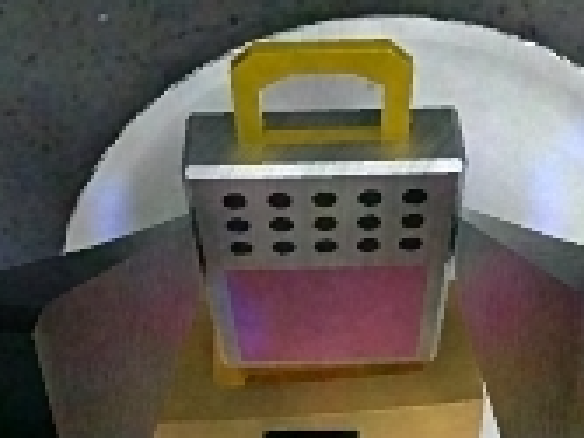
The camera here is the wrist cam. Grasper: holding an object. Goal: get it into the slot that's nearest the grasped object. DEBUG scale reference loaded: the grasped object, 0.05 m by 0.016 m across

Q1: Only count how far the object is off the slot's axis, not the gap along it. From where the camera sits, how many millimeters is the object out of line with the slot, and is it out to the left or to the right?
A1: 3 mm, to the right
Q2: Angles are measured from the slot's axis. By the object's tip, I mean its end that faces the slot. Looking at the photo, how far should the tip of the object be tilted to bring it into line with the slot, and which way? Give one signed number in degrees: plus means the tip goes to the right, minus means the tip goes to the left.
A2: 8°
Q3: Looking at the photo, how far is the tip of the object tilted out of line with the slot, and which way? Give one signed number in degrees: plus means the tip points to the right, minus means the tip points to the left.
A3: -8°
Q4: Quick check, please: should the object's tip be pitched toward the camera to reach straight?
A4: No
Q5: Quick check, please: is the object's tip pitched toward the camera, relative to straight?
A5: Yes
